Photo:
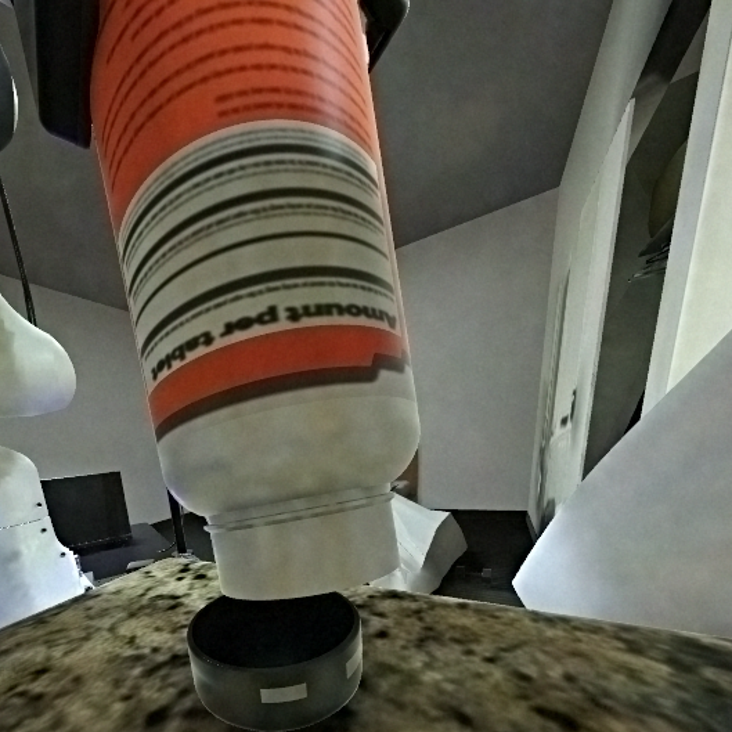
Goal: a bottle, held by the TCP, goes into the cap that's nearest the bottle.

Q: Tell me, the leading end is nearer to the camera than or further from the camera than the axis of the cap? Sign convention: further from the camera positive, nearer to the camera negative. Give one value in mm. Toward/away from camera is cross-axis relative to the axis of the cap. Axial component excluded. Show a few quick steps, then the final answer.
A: Leading end at (307, 572), cap at (272, 616)
Gap along the axis ≈ 12.0 mm
Pushed straight in, it lands at (311, 623)
Its miss has a component of 10.0 px nearer to the camera
Scale that way ≈ 2.26 px/mm
Offset = 10.0 / 2.26 = 4.4 mm
Answer: -4.4
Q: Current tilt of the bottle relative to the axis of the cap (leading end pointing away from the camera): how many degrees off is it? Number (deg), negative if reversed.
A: -11
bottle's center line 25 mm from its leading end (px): (287, 453)
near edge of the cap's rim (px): (271, 668)
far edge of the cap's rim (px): (272, 583)
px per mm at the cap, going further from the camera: 2.1
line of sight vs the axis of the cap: 61°
